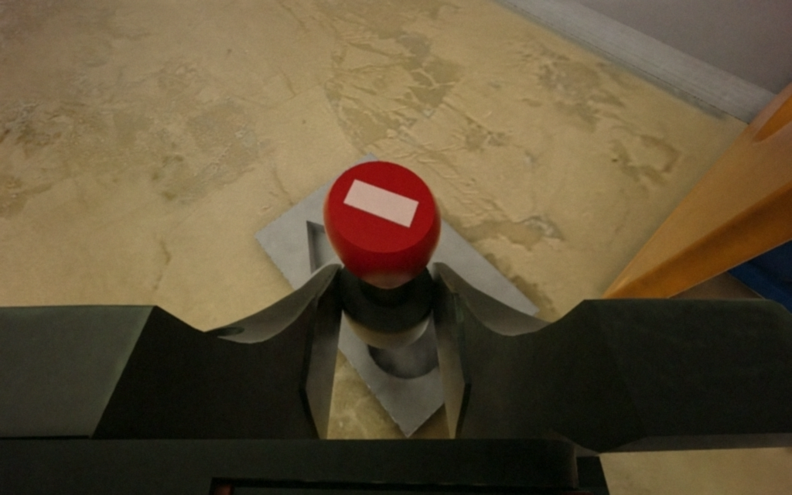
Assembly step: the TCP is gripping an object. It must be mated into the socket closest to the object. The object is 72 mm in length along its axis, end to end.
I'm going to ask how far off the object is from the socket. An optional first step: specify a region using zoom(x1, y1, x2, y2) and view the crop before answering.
zoom(240, 200, 500, 460)
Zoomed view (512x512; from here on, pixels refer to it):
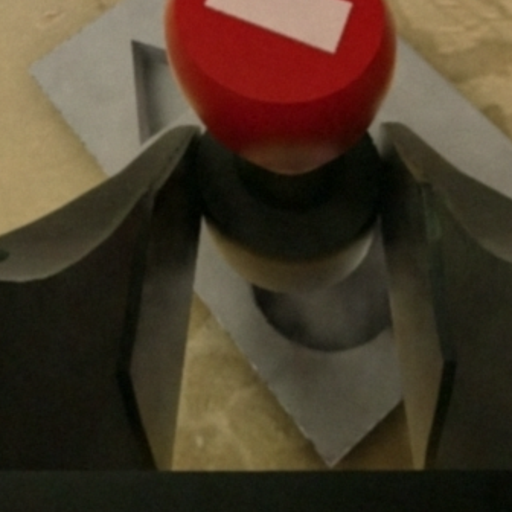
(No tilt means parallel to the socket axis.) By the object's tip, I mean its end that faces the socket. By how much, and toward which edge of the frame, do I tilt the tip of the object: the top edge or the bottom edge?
6° toward the top edge
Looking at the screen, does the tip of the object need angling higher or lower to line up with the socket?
Higher
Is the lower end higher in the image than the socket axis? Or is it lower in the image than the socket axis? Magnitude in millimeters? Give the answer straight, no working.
8 mm higher
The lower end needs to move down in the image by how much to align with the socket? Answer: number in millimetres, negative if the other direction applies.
8
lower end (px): (289, 208)
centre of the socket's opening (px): (323, 263)
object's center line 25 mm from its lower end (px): (283, 159)
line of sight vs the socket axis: 12°
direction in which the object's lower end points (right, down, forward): [0.02, 0.51, 0.86]
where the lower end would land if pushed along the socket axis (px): (296, 229)
